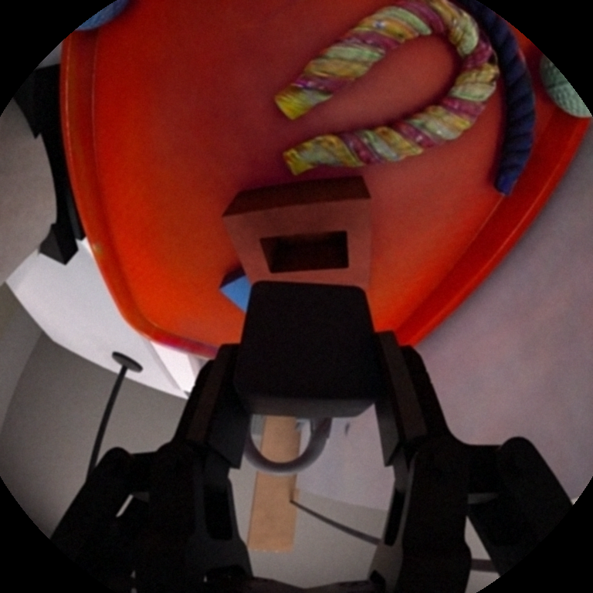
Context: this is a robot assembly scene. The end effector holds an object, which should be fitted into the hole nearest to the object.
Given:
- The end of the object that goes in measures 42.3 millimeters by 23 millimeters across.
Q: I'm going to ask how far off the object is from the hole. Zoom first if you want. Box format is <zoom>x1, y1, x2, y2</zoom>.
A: <zoom>220, 180, 500, 460</zoom>
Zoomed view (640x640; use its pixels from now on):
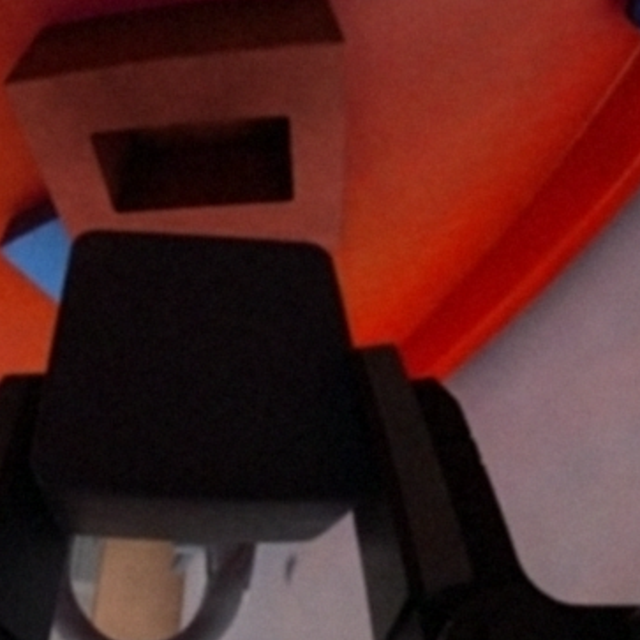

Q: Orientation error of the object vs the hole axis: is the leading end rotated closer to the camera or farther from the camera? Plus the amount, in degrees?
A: 1 deg farther

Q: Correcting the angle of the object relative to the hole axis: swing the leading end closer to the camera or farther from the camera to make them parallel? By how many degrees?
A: 1 deg closer

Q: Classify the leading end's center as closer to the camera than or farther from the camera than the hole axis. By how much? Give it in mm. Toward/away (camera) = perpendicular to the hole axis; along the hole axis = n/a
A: 2.3 mm closer

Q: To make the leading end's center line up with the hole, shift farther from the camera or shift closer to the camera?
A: Farther

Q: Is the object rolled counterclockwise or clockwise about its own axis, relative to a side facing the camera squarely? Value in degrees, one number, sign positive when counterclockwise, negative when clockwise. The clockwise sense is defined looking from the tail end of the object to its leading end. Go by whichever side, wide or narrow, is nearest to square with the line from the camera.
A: -7

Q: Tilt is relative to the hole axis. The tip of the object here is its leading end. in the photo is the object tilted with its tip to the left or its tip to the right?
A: left

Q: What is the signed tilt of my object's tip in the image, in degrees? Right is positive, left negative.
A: -5°

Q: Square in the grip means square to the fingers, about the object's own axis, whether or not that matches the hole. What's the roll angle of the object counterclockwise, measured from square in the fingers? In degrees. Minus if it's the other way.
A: -14

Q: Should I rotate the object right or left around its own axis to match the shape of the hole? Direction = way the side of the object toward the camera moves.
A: Left

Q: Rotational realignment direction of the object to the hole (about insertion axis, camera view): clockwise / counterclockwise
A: counterclockwise
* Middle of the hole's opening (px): [194, 167]
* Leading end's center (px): [197, 278]
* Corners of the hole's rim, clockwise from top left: [87, 133], [289, 113], [294, 201], [115, 213]
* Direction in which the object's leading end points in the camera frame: [0.01, -0.74, 0.68]
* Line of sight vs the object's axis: 49 deg
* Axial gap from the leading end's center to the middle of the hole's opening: 33.7 mm
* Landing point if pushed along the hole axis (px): [208, 160]
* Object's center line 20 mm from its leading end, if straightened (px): [187, 377]
